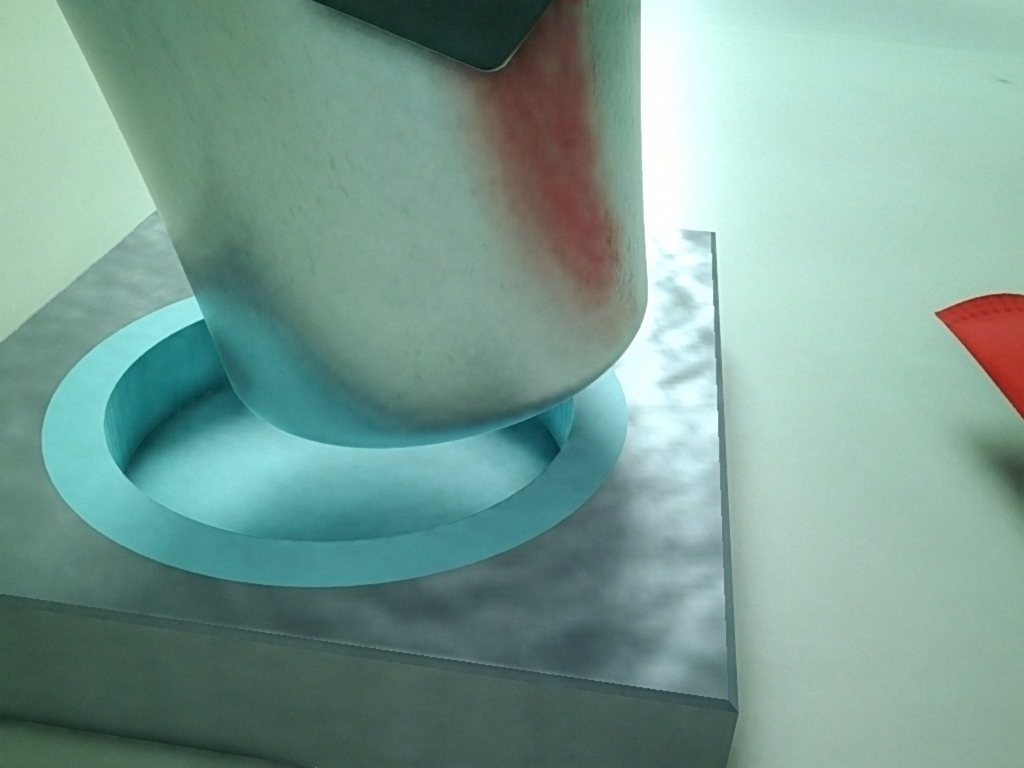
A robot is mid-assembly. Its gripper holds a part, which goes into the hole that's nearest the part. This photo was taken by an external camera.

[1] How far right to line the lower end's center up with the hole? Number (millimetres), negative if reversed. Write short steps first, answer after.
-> Lower end at (442, 339), hole at (346, 392)
Gap along the axis ≈ 7.4 mm
Pushed straight in, it lands at (441, 382)
Its miss has a component of 95.8 px right
Scale that way ≈ 6.86 px/mm
Offset = 95.8 / 6.86 = 14.0 mm
Answer: -14.0

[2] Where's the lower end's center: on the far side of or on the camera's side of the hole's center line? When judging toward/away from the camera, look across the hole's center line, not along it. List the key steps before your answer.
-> Lower end at (442, 339), hole at (346, 392)
Gap along the axis ≈ 7.4 mm
Pushed straight in, it lands at (441, 382)
Its miss has a component of 8.7 px away from the camera
Scale that way ≈ 3.59 px/mm
Offset = 8.7 / 3.59 = 2.4 mm
Answer: far side

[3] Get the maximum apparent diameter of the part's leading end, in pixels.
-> 402 px

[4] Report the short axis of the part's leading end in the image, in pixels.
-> 191 px

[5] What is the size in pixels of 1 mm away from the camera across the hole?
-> 3.7

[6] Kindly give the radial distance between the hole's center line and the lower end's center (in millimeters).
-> 14.2 mm
